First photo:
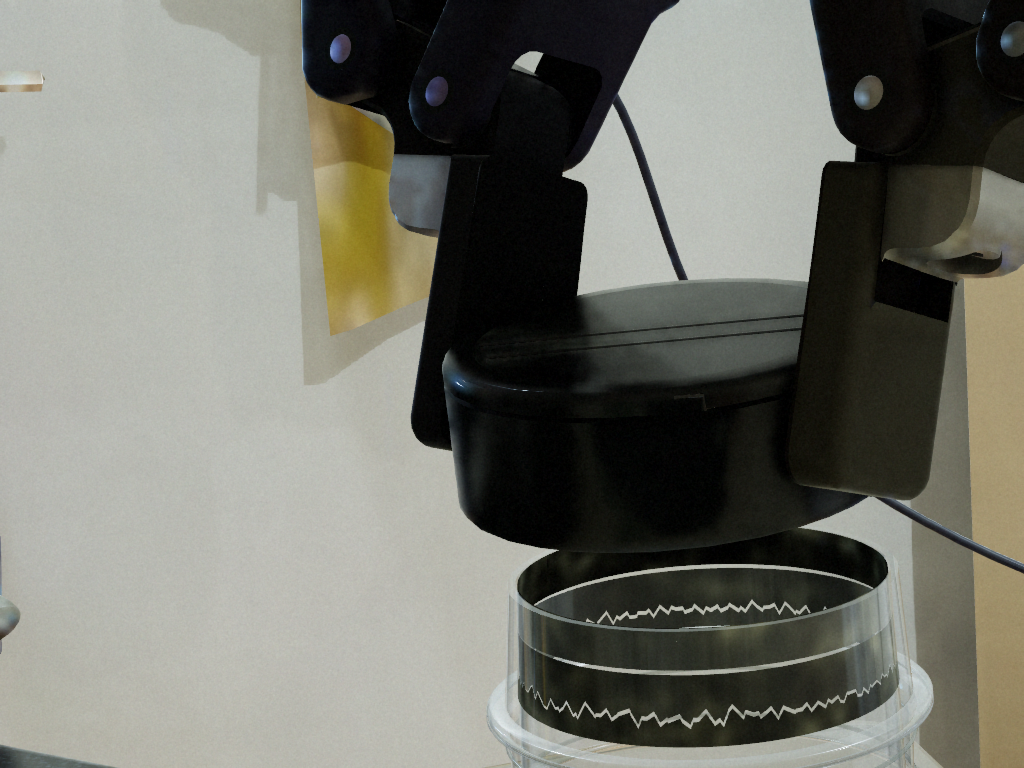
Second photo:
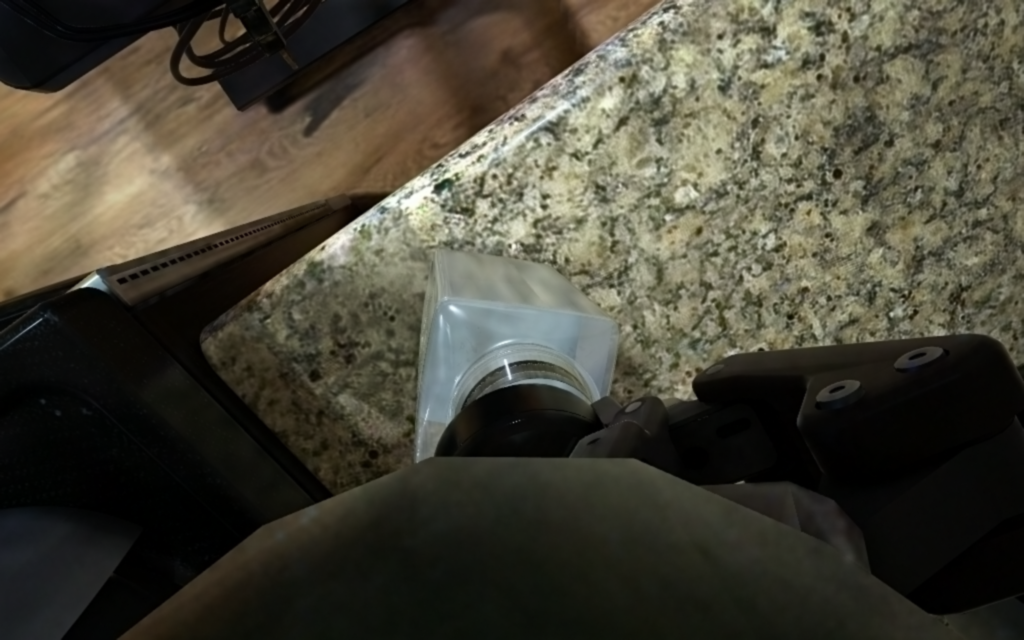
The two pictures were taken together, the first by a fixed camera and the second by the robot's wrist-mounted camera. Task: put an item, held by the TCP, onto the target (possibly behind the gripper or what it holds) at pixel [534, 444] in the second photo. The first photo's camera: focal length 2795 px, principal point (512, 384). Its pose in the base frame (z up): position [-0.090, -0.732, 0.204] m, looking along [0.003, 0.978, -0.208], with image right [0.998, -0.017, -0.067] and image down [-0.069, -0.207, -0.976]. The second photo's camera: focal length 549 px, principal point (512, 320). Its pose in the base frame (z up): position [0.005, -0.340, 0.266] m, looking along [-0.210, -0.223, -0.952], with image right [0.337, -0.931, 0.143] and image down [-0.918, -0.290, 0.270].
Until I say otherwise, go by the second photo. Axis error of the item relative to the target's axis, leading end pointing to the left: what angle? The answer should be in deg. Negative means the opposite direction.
1

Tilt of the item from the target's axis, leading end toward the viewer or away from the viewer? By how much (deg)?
4 degrees toward
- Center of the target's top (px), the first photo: (701, 572)
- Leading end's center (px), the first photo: (676, 480)
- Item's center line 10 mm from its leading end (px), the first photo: (668, 403)
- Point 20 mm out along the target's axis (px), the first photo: (693, 415)
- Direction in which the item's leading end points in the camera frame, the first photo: [0.12, 0.96, 0.26]
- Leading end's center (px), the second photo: (522, 463)
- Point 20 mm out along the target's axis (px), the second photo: (546, 477)
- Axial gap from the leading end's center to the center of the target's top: 1.07 cm
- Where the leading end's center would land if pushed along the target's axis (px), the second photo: (517, 446)
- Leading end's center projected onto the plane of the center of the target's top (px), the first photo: (681, 563)

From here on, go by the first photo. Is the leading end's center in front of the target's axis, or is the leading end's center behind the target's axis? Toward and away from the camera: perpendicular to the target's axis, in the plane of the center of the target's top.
Behind

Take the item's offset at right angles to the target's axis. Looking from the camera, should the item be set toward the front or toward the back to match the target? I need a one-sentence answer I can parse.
It should be set toward the front.

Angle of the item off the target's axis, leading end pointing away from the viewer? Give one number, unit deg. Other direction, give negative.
3

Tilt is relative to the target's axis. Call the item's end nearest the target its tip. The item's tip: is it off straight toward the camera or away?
Away, by 3°.
